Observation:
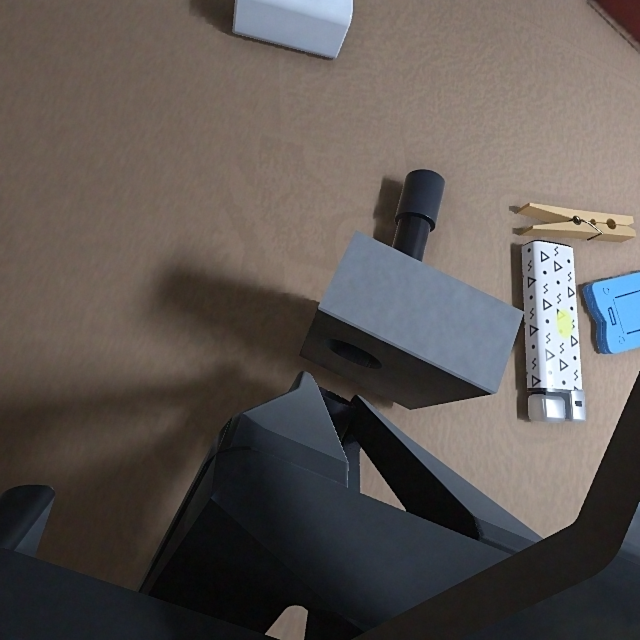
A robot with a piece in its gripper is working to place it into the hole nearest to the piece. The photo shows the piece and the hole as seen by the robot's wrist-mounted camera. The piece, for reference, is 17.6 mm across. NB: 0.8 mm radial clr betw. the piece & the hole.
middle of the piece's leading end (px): (331, 395)
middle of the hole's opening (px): (352, 354)
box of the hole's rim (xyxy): [324, 338, 382, 368]
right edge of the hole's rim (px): (381, 367)
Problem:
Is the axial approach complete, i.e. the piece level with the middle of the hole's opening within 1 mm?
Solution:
no
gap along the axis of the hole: 12.7 mm
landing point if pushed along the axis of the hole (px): (347, 360)
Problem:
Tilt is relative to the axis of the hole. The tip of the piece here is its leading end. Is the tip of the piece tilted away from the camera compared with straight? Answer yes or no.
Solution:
no
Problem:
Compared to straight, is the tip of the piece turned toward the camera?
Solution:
Yes
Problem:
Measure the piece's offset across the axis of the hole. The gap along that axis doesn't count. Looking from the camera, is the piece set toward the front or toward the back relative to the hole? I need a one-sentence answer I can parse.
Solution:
It is set toward the back.
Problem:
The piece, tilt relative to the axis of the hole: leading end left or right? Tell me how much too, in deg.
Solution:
0°
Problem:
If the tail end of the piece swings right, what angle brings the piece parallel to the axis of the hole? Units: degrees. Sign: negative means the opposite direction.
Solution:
0
